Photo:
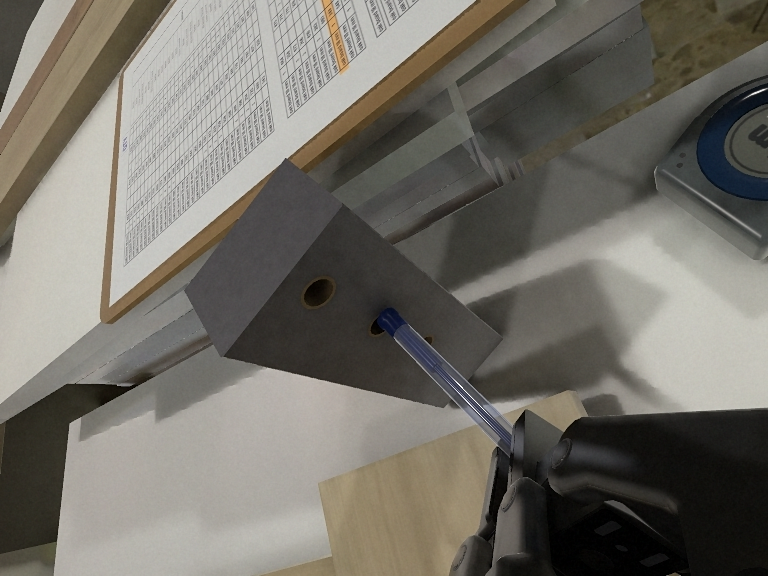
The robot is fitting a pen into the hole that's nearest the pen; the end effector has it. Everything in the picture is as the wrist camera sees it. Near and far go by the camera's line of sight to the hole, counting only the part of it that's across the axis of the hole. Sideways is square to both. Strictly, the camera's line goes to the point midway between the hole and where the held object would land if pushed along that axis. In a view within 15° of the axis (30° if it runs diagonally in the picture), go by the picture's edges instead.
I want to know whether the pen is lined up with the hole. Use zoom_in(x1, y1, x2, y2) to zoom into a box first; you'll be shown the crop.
zoom_in(340, 270, 440, 370)
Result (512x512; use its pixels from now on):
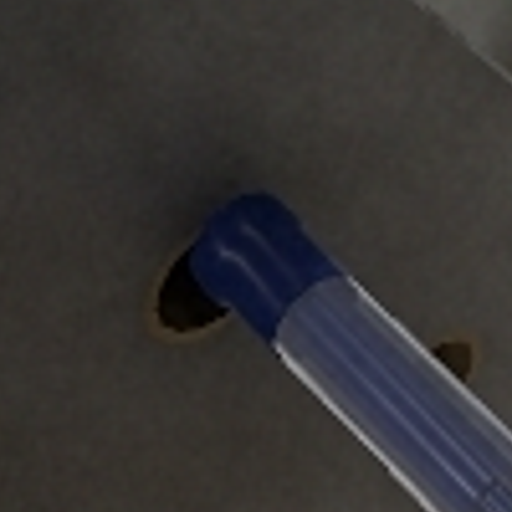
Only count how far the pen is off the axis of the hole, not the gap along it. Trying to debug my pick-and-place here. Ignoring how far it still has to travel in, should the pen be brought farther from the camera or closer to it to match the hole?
Farther
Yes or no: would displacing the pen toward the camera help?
No
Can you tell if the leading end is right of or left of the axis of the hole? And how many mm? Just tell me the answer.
Right, 3.5 mm
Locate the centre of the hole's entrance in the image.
[212, 277]
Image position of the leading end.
[236, 238]
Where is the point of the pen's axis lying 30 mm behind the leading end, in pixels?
[496, 498]
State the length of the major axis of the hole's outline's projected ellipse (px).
137 px
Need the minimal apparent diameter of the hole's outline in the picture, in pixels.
74 px
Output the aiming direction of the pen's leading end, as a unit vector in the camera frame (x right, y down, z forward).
[-0.58, -0.55, 0.60]
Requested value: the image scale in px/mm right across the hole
12.9
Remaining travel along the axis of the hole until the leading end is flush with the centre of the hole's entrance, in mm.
1.2 mm
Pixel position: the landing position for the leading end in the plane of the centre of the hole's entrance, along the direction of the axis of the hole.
[227, 229]
